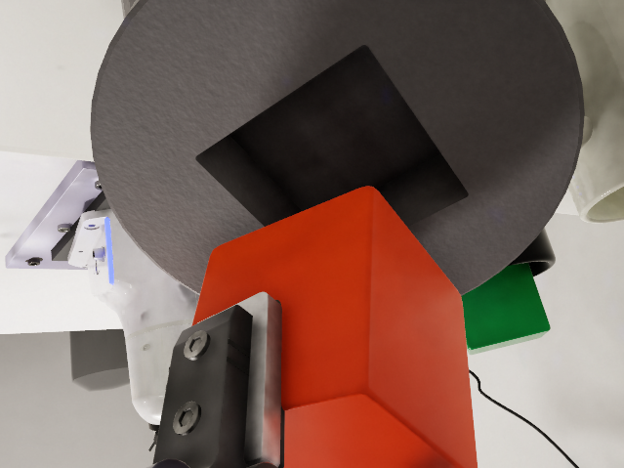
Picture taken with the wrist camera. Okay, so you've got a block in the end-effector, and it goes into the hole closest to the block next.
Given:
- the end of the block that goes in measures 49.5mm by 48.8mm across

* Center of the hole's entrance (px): [335, 177]
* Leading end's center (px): [339, 271]
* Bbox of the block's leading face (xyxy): [210, 180, 463, 336]
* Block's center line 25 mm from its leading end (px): [333, 354]
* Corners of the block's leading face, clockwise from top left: [210, 247], [372, 180], [463, 294], [315, 336]
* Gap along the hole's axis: 0.013 m
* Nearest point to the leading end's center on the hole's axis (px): [337, 208]
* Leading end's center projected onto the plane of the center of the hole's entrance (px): [337, 239]
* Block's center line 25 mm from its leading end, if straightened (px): [343, 347]

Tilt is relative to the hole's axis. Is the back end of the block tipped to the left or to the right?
left

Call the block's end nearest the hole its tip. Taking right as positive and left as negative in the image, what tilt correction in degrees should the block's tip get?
-5°

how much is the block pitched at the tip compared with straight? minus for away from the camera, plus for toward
+7°

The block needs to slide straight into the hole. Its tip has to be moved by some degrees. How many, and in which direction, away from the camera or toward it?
7 degrees, away from the camera.

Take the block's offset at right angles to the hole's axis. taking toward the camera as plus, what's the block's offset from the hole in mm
-22 mm

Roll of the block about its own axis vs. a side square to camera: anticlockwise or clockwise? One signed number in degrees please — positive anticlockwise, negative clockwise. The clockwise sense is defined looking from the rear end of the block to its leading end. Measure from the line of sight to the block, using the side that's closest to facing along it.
35
